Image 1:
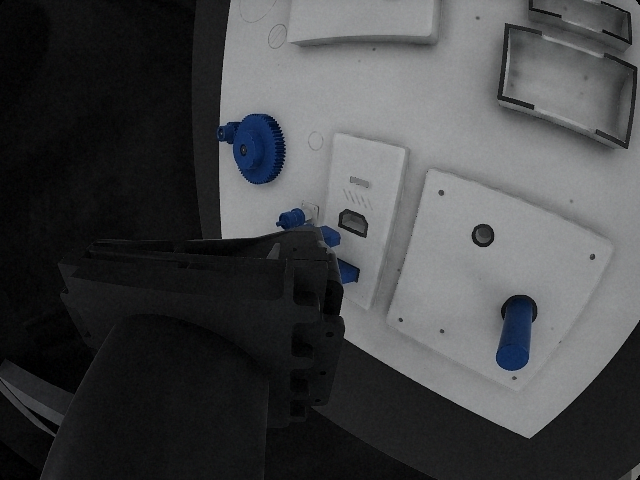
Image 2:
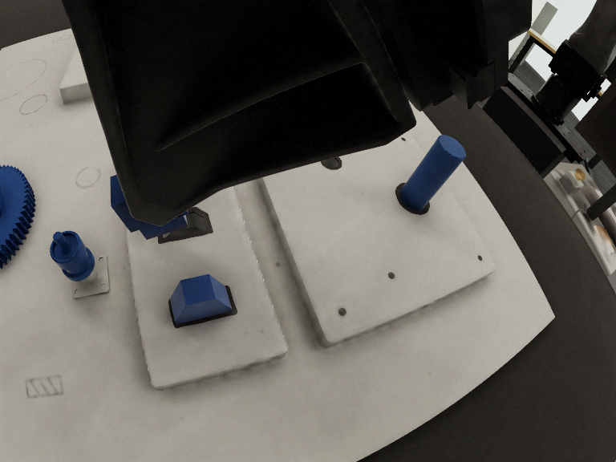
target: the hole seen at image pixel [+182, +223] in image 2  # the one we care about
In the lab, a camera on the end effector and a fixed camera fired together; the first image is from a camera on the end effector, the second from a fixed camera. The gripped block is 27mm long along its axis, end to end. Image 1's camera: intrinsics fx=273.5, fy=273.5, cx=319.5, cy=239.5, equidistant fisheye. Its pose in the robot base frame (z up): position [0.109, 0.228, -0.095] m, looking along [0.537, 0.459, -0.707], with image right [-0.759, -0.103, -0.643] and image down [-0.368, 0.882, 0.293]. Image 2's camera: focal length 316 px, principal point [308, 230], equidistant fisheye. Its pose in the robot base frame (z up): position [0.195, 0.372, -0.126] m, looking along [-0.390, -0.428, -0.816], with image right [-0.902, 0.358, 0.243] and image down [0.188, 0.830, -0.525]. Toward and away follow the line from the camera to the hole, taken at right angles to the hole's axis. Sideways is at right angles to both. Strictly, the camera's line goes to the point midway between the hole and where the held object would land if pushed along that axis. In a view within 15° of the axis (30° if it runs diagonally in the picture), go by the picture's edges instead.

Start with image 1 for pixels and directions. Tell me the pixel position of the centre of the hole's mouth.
[353, 222]
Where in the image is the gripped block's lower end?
[331, 234]
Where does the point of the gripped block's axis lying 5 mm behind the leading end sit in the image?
[325, 235]
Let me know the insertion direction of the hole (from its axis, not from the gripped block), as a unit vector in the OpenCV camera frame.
[0.64, -0.29, 0.71]
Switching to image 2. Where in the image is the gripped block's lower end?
[165, 224]
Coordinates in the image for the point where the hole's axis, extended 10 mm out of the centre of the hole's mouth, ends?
[180, 209]
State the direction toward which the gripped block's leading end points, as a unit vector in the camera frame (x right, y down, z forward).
[-0.09, 0.48, 0.87]
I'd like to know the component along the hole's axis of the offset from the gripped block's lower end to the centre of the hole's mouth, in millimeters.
12.9
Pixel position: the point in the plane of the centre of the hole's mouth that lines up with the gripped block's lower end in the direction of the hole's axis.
[169, 241]
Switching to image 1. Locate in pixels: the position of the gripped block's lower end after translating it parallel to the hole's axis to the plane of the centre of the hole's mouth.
[343, 228]
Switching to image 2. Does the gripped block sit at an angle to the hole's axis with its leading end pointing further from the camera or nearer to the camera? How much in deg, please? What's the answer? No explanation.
0.5° further
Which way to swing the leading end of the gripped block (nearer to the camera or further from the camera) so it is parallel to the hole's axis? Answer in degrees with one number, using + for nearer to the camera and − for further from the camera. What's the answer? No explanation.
0.5
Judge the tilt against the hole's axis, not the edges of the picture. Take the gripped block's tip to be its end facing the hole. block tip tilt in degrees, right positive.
9.9
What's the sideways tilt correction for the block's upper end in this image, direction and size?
Right, 9.9°
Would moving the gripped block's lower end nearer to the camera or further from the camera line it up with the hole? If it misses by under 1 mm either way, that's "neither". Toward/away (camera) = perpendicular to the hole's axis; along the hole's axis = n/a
further
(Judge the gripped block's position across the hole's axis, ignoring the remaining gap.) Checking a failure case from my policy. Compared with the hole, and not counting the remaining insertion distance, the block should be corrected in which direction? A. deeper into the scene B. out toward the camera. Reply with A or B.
A
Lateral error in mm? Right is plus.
-6.9 mm
